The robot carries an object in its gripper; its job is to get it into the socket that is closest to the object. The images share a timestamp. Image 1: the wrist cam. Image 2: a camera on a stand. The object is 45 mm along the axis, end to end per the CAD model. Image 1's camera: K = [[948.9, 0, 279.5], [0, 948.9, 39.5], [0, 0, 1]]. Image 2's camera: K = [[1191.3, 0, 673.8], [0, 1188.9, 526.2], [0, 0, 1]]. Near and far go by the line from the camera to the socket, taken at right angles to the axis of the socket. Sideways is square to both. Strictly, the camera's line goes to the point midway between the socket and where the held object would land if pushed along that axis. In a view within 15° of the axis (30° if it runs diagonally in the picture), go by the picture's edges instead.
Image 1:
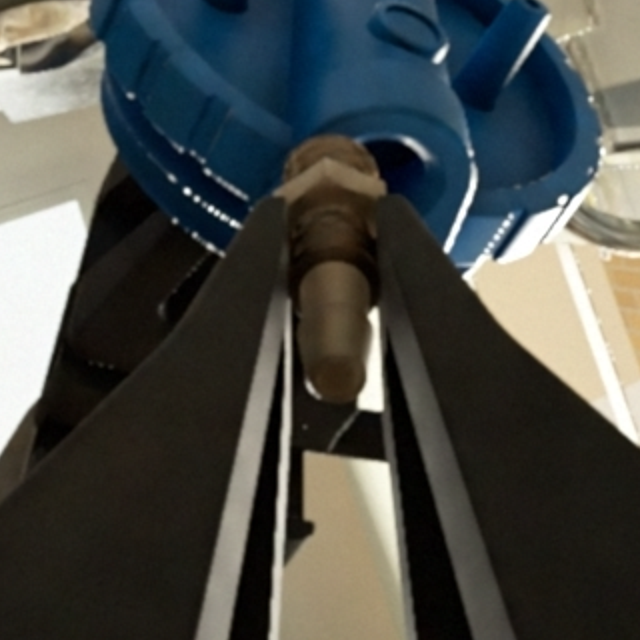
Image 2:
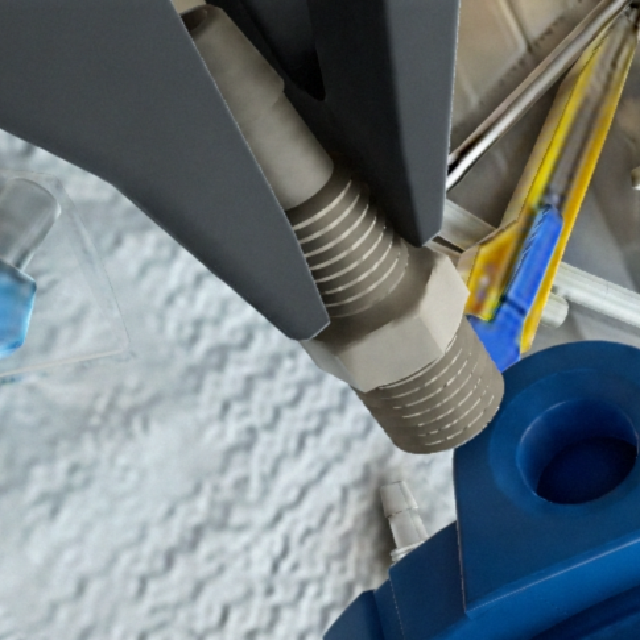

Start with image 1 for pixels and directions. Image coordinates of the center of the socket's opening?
[382, 182]
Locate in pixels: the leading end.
[330, 175]
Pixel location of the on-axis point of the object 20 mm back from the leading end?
[333, 249]
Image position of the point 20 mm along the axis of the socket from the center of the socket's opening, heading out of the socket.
[389, 279]
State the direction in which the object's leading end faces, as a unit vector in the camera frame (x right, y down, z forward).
[0.03, -0.31, 0.95]
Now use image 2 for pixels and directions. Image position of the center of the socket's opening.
[573, 440]
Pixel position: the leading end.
[448, 409]
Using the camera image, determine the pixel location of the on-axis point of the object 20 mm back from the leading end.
[349, 265]
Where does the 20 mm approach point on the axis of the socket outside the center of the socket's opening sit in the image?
[522, 329]
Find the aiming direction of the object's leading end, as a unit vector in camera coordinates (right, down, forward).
[0.32, 0.60, 0.73]
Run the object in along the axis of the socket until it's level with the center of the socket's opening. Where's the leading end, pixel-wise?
[472, 450]
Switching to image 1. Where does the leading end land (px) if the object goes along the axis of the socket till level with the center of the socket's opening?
[330, 140]
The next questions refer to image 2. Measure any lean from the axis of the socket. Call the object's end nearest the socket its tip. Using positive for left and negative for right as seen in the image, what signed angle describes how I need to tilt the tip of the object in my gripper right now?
4°
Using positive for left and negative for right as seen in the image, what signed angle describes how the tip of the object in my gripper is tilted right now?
-4°
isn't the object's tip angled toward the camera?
yes
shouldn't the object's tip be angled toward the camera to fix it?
no
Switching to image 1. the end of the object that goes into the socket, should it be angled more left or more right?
right
